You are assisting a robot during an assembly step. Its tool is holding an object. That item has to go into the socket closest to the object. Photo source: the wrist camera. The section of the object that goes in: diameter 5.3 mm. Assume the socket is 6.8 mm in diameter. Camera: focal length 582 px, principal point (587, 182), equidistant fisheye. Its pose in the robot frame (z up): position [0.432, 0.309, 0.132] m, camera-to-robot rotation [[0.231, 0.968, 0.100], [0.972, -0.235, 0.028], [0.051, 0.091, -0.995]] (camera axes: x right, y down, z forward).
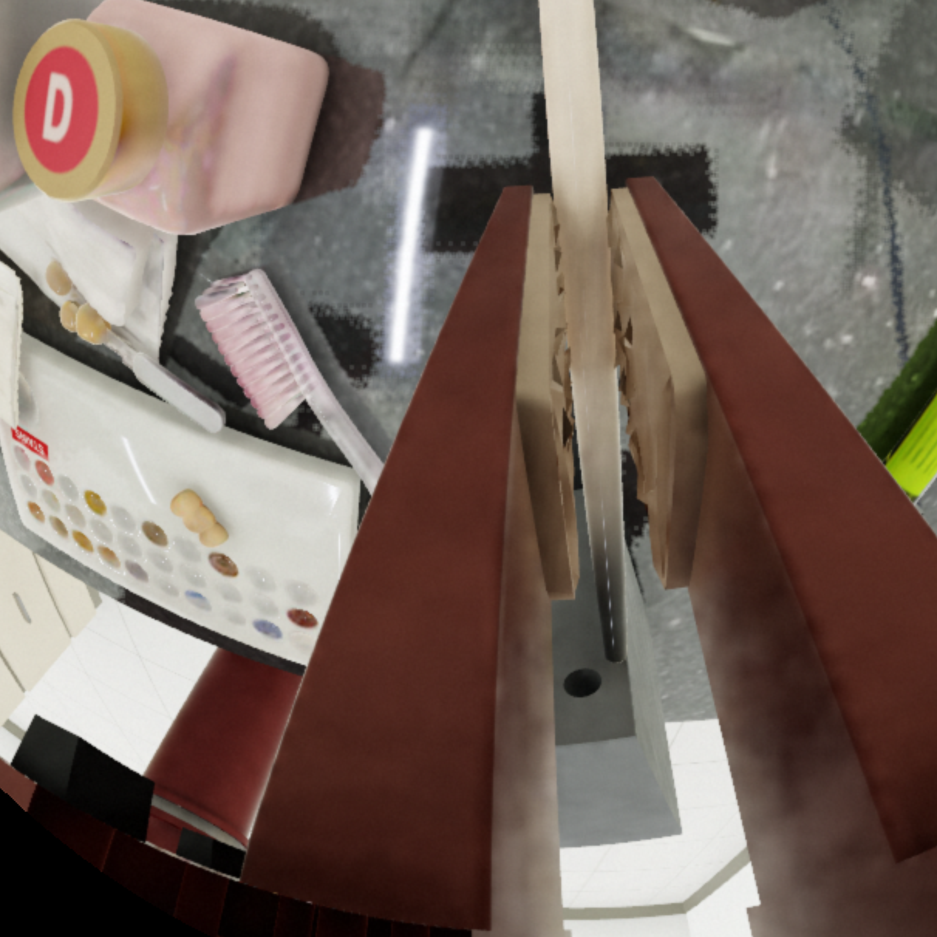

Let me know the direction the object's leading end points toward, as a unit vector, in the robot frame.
[0.99, -0.16, -0.01]
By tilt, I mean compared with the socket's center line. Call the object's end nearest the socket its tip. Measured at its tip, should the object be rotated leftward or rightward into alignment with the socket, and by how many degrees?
Rightward, 9°
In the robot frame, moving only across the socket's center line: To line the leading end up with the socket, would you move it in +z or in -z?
+z
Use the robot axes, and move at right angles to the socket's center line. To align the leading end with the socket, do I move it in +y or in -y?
-y
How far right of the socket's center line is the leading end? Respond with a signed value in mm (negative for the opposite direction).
7.2
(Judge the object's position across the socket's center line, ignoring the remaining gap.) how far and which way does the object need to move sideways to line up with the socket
7.2 mm left
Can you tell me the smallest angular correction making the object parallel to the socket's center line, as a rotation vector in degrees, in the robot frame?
[0, -1, 9]
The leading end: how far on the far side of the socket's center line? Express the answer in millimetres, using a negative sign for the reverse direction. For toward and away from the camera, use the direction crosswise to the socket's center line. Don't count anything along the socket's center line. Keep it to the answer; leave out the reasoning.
1.1
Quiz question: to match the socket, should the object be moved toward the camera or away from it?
Toward it
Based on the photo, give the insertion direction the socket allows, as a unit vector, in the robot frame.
[1.00, 0.00, 0.00]
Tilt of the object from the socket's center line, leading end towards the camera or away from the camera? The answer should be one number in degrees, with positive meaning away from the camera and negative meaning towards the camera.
3
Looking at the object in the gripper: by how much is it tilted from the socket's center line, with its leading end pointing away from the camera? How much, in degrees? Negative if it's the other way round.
3
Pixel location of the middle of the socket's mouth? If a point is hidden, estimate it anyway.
(582, 682)
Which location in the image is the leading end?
(616, 658)
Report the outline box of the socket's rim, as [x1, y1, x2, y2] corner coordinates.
[563, 668, 601, 697]
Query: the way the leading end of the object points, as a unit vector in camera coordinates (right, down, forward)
[0.07, 0.99, 0.10]
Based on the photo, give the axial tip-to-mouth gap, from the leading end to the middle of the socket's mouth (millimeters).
2.3 mm
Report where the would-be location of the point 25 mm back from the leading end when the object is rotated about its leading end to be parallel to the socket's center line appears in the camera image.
(582, 569)
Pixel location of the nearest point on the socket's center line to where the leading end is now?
(579, 676)
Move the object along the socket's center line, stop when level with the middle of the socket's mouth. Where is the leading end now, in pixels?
(619, 665)
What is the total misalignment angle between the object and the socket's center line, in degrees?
9°
